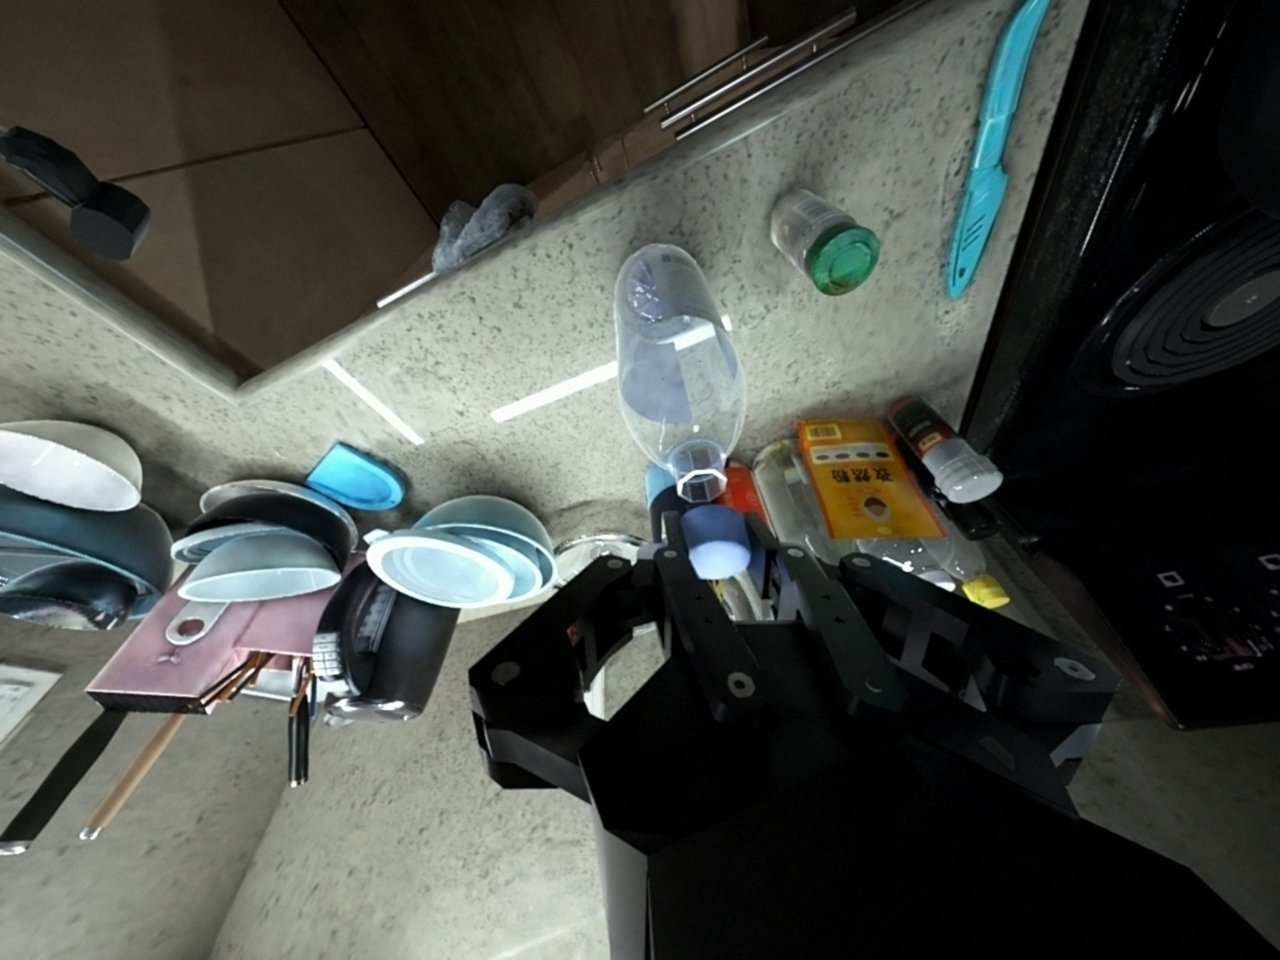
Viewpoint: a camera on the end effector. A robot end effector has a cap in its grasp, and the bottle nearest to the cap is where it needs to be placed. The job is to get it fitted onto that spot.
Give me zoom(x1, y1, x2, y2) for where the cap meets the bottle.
zoom(600, 450, 760, 610)
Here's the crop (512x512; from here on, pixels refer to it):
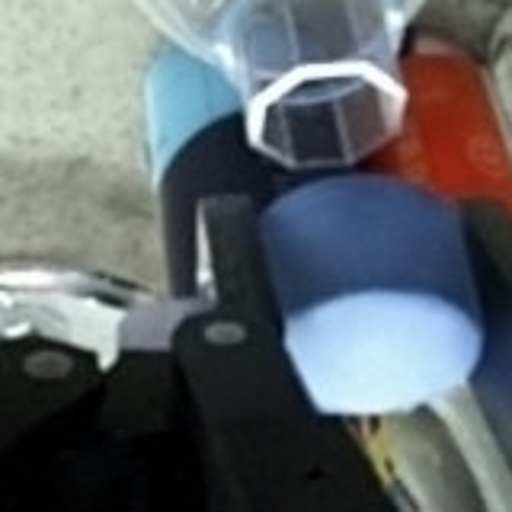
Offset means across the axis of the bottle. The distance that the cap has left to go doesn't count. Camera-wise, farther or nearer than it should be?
Farther
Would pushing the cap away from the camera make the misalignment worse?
Yes
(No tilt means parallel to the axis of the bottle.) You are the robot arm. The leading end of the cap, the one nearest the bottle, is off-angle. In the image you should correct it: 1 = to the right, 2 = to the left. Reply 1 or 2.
2
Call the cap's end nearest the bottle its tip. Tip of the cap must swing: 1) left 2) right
1
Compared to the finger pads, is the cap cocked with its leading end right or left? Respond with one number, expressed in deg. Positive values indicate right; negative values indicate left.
1
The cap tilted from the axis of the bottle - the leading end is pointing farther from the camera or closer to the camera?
farther
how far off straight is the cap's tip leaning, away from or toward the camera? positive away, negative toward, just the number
+4°
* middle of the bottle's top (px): (326, 118)
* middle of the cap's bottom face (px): (352, 245)
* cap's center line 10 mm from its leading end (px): (361, 303)
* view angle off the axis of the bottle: 50°
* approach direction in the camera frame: [-0.05, -0.74, 0.67]
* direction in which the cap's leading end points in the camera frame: [0.00, -0.69, 0.72]
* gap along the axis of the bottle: 22.3 mm
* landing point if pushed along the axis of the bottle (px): (325, 125)
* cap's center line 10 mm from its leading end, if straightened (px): (365, 306)
